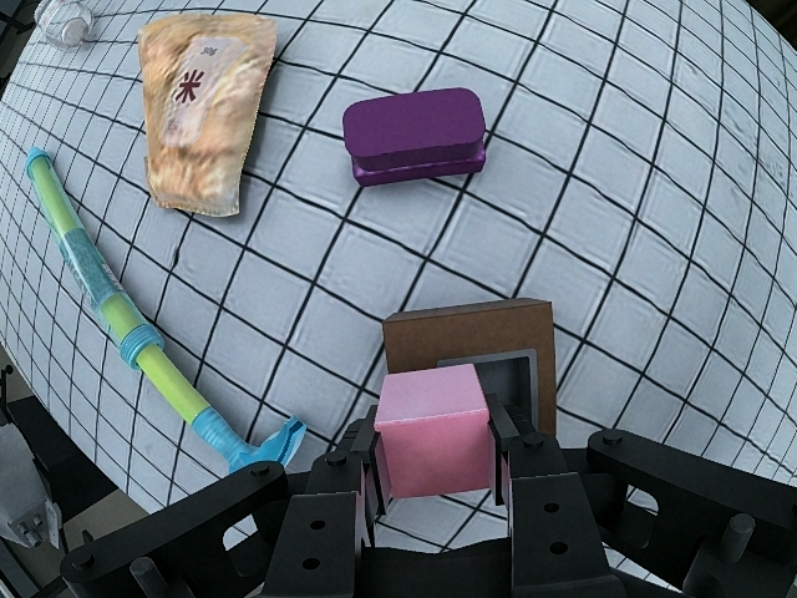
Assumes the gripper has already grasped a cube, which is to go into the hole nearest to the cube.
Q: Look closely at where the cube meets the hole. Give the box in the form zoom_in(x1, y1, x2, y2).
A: zoom_in(260, 240, 550, 530)
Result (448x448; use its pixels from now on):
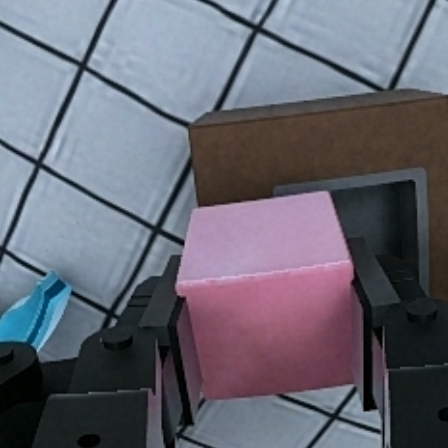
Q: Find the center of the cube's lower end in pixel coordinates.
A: (268, 255)
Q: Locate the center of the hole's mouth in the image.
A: (355, 248)
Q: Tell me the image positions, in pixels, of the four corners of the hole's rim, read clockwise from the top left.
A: (285, 195), (415, 178), (419, 295), (296, 312)
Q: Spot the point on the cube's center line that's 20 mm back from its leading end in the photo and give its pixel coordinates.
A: (271, 303)
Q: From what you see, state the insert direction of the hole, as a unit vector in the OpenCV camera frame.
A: [0.10, -0.05, 0.99]
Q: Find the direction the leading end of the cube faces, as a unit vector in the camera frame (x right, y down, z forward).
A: [0.06, -0.24, 0.97]
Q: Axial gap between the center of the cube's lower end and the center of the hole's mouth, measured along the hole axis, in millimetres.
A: 6.1 mm
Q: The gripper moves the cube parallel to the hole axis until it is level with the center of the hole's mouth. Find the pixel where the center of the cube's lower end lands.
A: (268, 247)
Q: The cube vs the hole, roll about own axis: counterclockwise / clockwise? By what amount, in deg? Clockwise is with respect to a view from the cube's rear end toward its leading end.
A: Counterclockwise, 2°
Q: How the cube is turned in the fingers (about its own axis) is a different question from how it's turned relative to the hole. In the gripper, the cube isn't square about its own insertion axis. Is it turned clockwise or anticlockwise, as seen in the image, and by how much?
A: anticlockwise, 2°
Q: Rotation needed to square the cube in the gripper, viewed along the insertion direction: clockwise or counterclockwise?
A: Clockwise
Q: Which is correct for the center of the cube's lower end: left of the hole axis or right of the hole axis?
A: Left
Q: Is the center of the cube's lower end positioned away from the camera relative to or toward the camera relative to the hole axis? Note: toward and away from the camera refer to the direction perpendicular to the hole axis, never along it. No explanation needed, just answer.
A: Toward
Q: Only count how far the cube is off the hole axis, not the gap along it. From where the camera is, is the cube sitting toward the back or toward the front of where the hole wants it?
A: front
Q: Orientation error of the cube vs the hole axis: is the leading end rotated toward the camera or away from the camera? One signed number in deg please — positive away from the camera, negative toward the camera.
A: -11
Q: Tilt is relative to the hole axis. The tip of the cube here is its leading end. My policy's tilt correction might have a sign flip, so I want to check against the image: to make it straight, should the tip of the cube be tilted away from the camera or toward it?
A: The tip should be tilted away from the camera.
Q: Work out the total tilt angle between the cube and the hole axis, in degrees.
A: 11°
